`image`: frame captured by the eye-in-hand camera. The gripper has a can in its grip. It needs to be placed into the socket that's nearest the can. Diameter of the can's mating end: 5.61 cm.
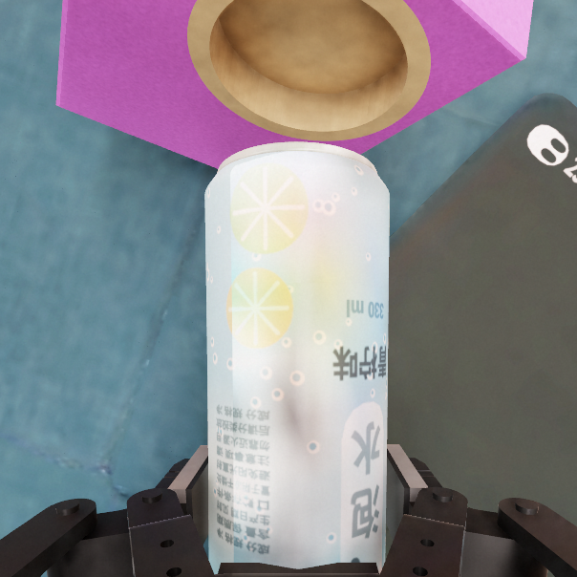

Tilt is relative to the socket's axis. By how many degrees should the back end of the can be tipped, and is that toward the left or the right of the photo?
8°, toward the left.

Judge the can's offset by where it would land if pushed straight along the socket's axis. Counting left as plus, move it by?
1 mm

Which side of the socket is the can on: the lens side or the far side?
the lens side

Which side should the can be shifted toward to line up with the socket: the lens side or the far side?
the far side

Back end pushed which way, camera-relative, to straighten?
Toward the camera.

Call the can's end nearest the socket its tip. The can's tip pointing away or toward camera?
toward
